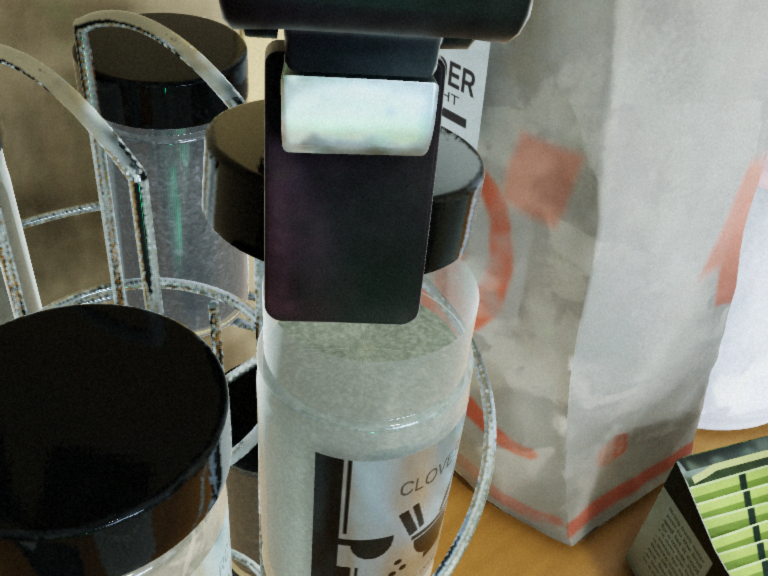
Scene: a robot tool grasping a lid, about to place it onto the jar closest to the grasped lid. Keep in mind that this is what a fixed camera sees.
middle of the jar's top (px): (366, 343)
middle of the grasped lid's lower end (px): (339, 213)
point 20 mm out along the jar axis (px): (374, 261)
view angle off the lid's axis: 65 degrees
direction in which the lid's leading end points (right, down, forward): [-0.15, 0.85, 0.50]
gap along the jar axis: 30 mm
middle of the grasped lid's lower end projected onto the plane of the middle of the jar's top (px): (331, 342)

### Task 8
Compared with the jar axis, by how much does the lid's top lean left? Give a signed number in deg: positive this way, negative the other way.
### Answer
-3

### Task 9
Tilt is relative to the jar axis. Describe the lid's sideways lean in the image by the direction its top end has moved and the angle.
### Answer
Right, 3°

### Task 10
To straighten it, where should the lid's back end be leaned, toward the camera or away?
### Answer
It should be leaned toward the camera.
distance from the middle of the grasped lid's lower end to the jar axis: 7 mm
